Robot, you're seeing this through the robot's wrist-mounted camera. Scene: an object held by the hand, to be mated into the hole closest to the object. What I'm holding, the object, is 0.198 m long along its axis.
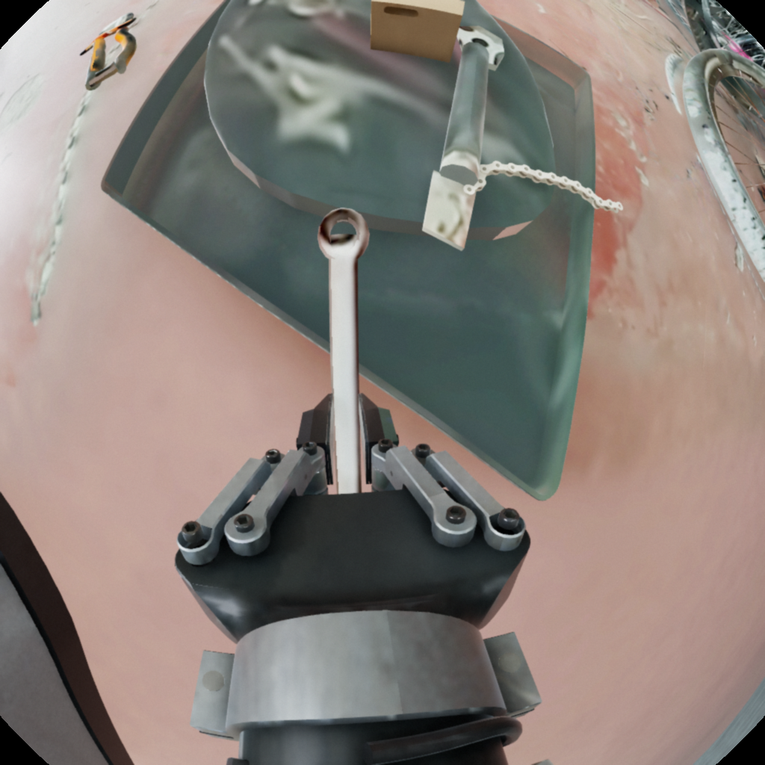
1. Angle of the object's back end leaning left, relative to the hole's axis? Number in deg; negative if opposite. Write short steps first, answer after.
Leading end at (343, 207)
50 mm back along its center line: (342, 303)
If it were straight, that would be at (319, 299)
The difference has a component of 24.3 px right
At about 2.03 px/mm, that's 24.3 / 2.03 = 12.0 mm
Its back end leans asin(12.0 / 50) = 14° that way, so its leading end points left
Answer: -14
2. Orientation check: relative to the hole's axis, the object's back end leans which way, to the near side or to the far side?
Far side
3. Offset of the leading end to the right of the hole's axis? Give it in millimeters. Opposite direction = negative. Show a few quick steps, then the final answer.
Leading end at (343, 207), hole at (401, 11)
Gap along the axis ≈ 202.2 mm
Pushed straight in, it lands at (407, 13)
Its miss has a component of 6.8 px right
Scale that way ≈ 1.27 px/mm
Offset = 6.8 / 1.27 = 5.4 mm
Answer: 5.4
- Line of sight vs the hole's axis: 30 degrees
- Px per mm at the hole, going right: 1.3
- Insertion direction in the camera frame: [0.20, -0.98, 0.01]
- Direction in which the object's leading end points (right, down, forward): [0.00, -0.97, -0.23]
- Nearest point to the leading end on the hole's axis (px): (332, 205)
